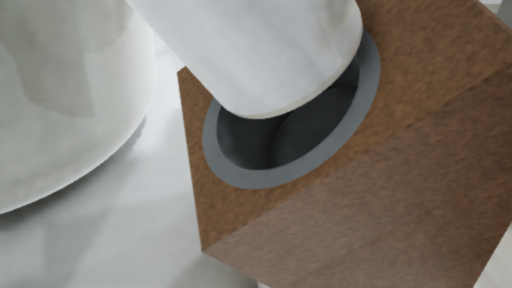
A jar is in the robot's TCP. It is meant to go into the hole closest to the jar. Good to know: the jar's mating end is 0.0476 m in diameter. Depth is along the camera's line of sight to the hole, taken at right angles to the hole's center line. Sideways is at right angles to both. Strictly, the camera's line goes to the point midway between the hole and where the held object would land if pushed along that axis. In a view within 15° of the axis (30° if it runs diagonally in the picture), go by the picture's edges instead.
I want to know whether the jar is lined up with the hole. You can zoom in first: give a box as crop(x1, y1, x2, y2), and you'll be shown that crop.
crop(130, 0, 400, 270)
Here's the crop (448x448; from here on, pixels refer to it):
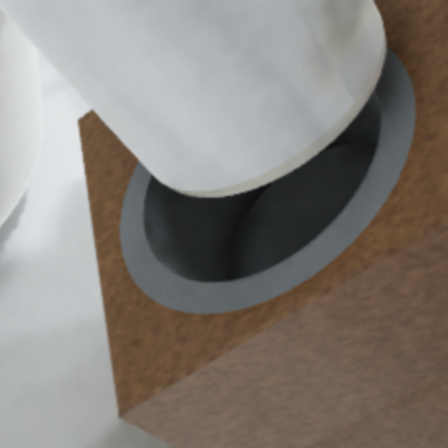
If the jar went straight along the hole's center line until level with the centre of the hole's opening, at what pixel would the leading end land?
(275, 112)
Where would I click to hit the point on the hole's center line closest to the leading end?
(242, 151)
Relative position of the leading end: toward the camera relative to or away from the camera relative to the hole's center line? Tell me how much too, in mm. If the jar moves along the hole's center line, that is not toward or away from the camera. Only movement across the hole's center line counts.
Away, 6 mm
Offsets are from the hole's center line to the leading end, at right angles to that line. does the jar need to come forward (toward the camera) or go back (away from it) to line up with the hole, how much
forward, 6 mm
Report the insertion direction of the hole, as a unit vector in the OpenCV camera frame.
[0.57, 0.49, 0.66]
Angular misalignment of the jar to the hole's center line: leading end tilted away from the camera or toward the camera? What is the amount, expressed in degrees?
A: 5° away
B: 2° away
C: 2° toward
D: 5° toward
D
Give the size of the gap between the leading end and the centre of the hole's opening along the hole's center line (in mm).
3 mm
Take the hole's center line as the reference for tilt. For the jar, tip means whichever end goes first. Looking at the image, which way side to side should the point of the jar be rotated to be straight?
Right
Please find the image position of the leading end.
(266, 102)
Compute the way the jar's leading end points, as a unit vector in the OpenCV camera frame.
[0.53, 0.59, 0.61]
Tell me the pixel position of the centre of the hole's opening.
(251, 161)
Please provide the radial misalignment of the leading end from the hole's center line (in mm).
11 mm
